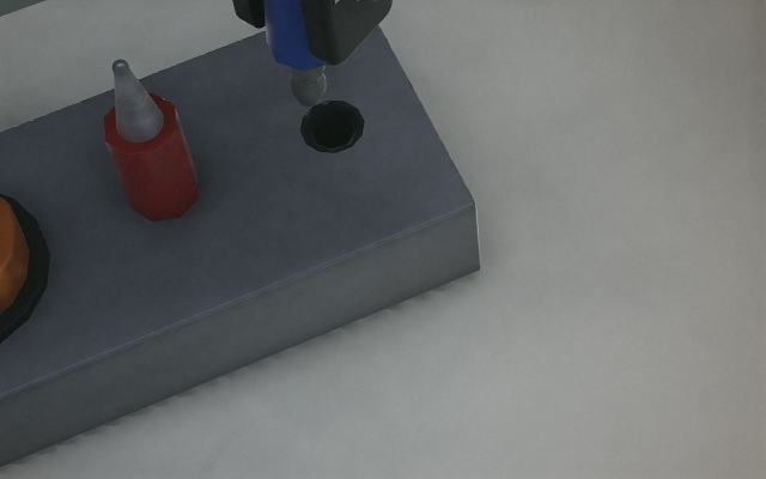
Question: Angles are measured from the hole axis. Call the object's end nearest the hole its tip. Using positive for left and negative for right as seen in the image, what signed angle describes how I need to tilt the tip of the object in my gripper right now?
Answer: -6°

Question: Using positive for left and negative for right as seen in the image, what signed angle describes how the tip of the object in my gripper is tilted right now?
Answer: 6°

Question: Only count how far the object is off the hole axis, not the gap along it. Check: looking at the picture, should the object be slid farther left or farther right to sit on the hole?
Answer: Farther right

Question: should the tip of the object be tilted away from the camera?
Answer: yes

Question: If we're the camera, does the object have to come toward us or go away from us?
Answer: away from us

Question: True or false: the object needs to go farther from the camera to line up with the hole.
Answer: True
